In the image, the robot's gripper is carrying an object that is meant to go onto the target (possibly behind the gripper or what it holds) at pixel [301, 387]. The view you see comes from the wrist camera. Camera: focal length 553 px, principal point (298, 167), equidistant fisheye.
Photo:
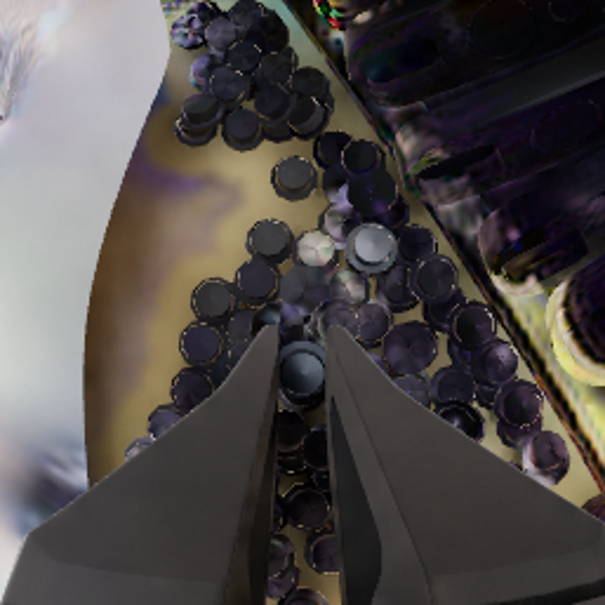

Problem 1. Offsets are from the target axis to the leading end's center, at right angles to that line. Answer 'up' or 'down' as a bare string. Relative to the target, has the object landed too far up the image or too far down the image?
up
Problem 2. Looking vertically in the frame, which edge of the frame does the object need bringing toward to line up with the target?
The bottom edge
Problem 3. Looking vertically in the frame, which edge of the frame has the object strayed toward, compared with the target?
The top edge
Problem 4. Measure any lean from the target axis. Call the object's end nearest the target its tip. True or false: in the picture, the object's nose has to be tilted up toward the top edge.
False
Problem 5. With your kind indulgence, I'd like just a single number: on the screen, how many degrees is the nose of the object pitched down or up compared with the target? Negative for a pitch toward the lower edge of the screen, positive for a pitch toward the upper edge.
+16°
